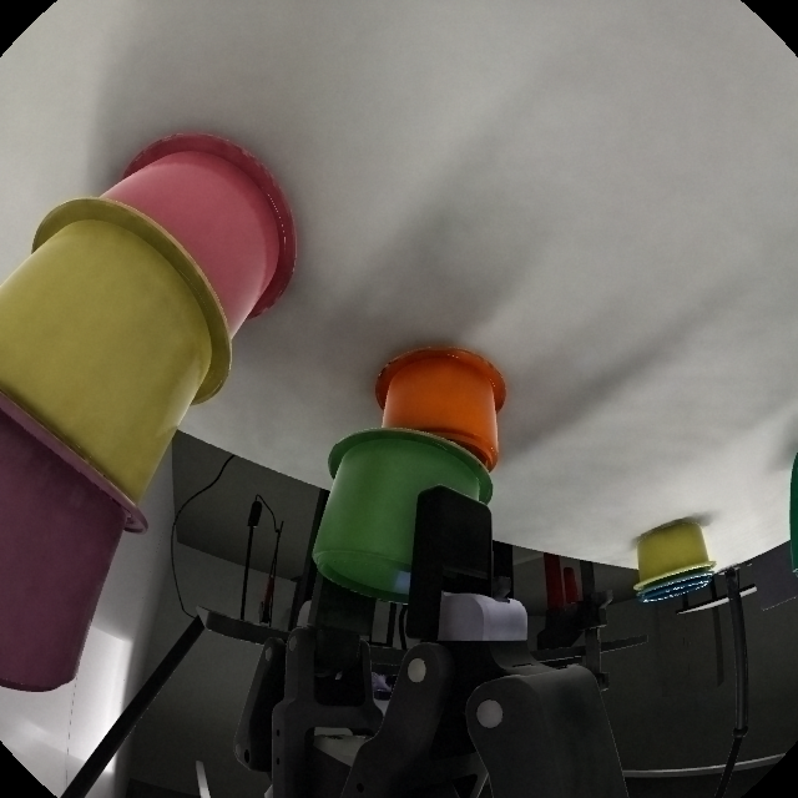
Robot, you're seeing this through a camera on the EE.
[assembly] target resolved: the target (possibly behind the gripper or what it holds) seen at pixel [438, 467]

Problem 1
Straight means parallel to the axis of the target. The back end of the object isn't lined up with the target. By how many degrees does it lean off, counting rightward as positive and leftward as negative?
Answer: -7°
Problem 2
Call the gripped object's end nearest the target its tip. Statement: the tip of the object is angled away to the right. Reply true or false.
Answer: true
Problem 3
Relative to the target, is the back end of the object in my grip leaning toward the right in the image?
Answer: No
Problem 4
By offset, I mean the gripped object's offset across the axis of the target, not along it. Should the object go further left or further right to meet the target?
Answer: right
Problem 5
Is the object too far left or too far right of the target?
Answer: left
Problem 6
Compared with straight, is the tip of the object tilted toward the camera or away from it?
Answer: The tip is tilted 5° away from the camera.
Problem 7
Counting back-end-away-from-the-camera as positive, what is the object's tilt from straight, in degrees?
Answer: -5 degrees
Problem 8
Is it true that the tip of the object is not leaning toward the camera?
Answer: Yes
